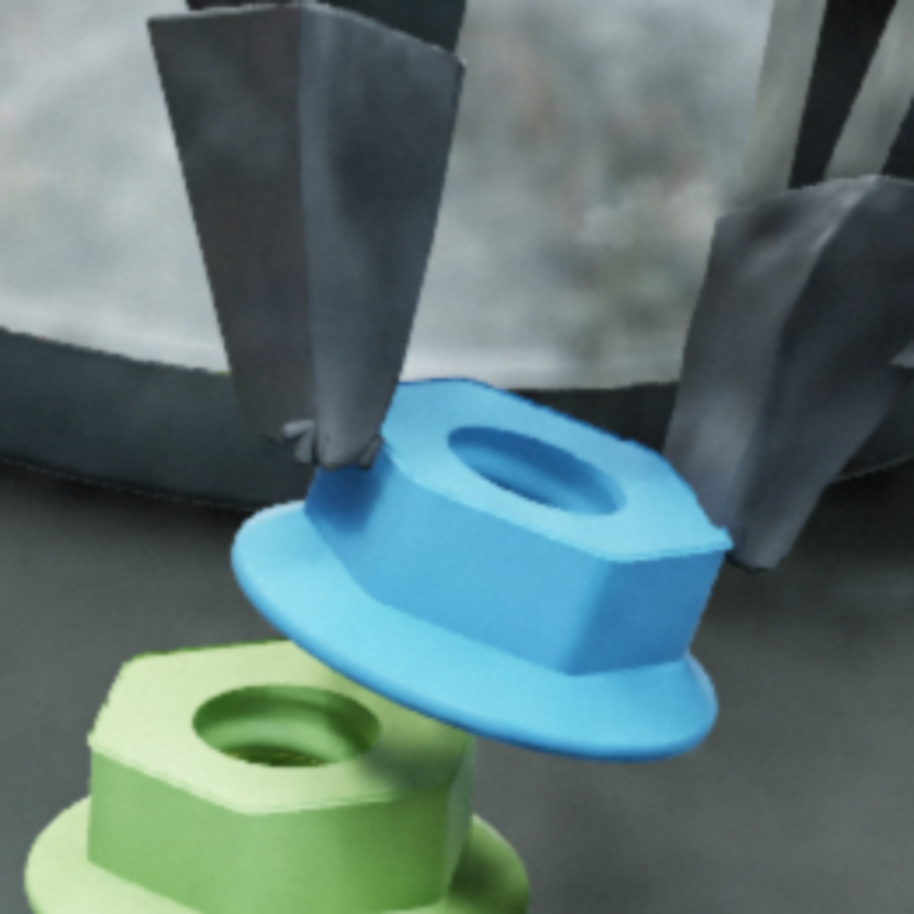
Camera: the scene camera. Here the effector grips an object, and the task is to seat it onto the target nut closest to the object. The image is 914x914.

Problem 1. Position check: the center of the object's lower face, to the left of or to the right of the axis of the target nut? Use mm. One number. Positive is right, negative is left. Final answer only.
+12.0
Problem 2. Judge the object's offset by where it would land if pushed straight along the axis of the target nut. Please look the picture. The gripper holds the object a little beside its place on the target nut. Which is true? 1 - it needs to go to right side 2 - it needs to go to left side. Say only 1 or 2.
2
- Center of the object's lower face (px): [470, 642]
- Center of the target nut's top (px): [286, 721]
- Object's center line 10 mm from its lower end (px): [521, 510]
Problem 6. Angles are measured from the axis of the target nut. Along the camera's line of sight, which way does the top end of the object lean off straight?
Away from the camera
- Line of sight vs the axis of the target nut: 64°
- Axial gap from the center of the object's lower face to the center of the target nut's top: 6.6 mm
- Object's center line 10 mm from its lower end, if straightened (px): [478, 506]
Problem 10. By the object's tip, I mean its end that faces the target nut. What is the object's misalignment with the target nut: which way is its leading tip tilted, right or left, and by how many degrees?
Left, 17 degrees
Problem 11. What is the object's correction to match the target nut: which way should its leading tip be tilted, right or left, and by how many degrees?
Right, 17 degrees
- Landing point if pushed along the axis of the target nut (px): [464, 732]
